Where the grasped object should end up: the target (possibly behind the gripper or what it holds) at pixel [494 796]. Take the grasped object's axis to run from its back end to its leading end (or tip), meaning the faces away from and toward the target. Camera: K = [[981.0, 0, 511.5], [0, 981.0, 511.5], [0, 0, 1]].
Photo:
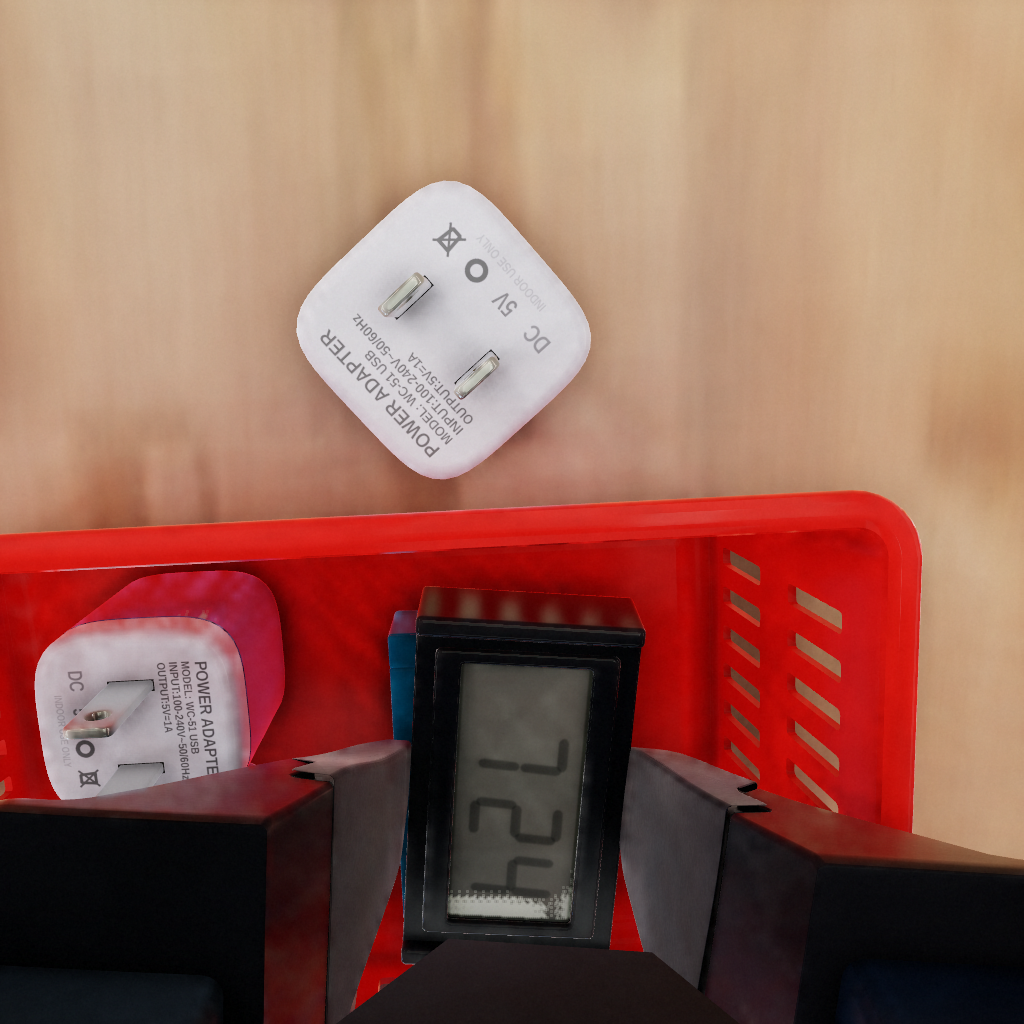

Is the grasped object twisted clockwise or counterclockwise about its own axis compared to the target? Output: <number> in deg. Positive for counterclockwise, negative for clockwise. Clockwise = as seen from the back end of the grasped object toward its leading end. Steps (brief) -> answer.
Across its leading end, its midline runs from (415, 752) to (616, 762)
Matched to the target, that would run from (415, 760) to (616, 754)
So it's rolled about 5° clockwise
Answer: -5
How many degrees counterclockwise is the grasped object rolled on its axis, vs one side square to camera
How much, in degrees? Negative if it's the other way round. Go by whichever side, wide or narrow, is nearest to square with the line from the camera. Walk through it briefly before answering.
Across its leading end, its midline runs from (415, 752) to (616, 762)
Square to the camera, that would run from (415, 761) to (616, 753)
So it's rolled about 6° clockwise
Answer: -6
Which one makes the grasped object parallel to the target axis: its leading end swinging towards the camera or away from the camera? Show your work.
Leading end at (516, 757)
10 mm back along its center line: (517, 789)
If it were straight, that would be at (518, 785)
The difference has a component of 3.4 px away from the camera
At about 5.98 px/mm, that's 3.4 / 5.98 = 0.6 mm
Its back end leans asin(0.6 / 10) = 3° that way, so its leading end points towards the camera
Answer: Away
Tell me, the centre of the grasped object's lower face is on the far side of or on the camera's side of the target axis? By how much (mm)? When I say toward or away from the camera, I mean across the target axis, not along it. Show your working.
Leading end at (516, 757), target at (494, 796)
Gap along the axis ≈ 3.3 mm
Pushed straight on, it lands at (515, 748)
Its miss has a component of 46.3 px towards the camera
Scale that way ≈ 5.5 px/mm
Offset = 46.3 / 5.5 = 8.4 mm
Answer: 8.4 mm to the camera's side
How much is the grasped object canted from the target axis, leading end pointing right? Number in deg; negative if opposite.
1
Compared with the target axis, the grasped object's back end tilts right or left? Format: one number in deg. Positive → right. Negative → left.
-1
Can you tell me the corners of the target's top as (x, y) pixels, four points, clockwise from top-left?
(385, 634), (590, 626), (594, 947), (403, 955)
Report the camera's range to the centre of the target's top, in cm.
17.3 cm
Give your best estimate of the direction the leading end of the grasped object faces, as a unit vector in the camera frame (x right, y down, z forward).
[-0.02, -0.25, 0.97]
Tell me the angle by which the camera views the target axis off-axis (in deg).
27
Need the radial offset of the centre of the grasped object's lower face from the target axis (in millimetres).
9.3
